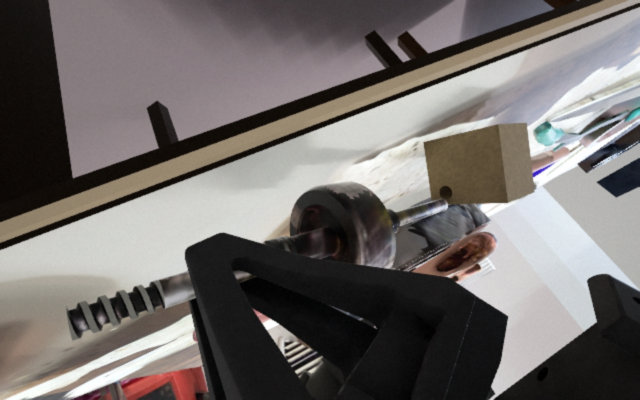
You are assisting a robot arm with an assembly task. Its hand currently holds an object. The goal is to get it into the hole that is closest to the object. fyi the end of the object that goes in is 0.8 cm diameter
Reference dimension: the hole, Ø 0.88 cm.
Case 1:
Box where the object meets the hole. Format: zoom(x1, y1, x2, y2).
zoom(380, 160, 480, 260)
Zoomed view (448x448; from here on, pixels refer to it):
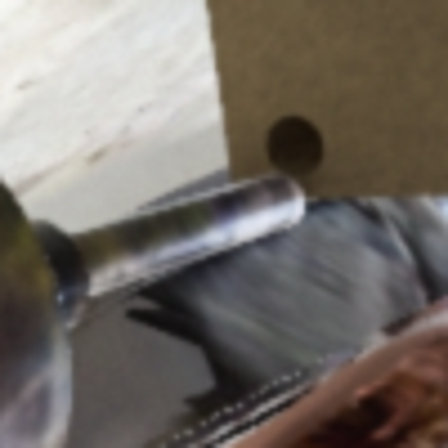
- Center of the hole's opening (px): [294, 146]
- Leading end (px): [280, 199]
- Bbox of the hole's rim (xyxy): [266, 115, 324, 177]
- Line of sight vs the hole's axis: 32.7 degrees
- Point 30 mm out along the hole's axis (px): [162, 183]
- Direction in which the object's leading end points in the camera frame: [0.76, -0.15, 0.63]
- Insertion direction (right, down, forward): [0.81, -0.17, 0.56]
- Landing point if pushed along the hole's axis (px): [284, 198]
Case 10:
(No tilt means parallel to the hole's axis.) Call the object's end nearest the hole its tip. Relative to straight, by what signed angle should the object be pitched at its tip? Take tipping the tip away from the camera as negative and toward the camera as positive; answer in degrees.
+5.2°
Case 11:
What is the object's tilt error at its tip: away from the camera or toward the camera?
The tip is off by 5.2° away from the camera.
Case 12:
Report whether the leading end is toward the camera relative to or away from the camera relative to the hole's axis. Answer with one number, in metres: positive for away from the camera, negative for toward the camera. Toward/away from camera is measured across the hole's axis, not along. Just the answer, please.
0.0043
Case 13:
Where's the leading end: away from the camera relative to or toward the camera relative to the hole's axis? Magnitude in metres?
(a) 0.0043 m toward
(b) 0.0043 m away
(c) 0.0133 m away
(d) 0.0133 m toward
b
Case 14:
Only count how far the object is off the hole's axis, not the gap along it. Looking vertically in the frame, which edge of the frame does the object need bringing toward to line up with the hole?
The top edge
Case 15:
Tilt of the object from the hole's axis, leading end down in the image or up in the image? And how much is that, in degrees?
Down, 0.1 degrees
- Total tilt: 5.2 degrees
